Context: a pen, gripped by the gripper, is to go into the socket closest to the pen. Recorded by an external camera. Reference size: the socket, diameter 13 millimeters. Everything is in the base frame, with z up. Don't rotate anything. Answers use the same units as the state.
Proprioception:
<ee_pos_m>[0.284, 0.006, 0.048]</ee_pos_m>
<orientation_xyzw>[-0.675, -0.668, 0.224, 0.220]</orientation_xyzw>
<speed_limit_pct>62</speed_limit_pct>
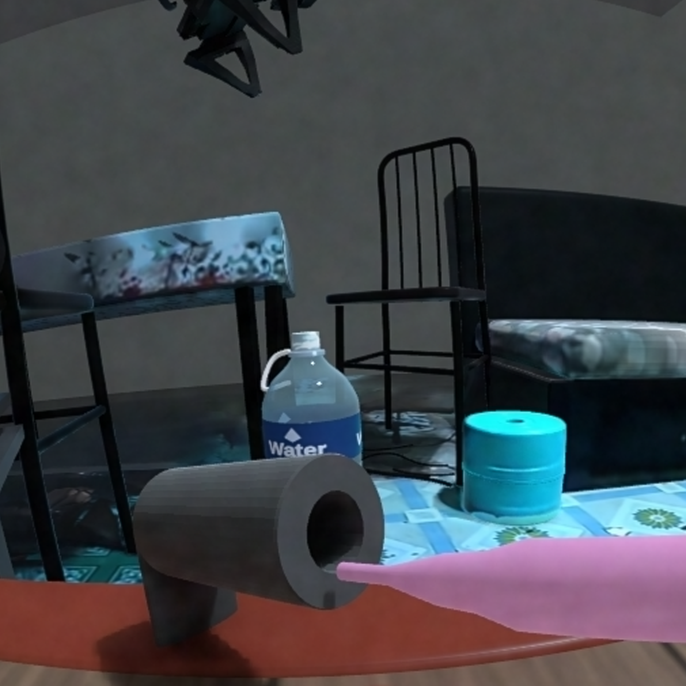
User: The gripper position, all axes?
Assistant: [0.284, 0.006, 0.048]
